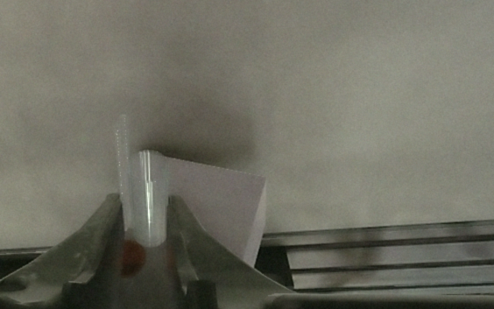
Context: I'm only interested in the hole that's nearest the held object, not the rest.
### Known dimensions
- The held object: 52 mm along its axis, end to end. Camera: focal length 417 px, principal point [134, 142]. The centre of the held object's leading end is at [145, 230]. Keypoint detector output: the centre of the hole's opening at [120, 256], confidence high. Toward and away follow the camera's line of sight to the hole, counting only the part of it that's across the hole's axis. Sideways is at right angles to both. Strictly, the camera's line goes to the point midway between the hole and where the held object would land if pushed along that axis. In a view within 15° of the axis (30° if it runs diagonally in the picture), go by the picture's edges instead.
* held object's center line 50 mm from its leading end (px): [141, 129]
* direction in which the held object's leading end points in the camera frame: [0.04, 0.68, 0.73]
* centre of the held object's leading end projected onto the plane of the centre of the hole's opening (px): [150, 243]
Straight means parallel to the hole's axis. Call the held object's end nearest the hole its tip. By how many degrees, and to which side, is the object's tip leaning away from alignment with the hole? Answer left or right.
9 degrees, left
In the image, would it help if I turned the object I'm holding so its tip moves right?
Yes
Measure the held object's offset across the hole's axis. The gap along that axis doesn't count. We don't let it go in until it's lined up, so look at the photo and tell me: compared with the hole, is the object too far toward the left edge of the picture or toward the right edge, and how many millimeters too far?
Toward the right edge, 11.9 mm
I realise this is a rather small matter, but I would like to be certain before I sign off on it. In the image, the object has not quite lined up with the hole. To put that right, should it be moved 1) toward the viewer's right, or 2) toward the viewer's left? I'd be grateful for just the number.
2
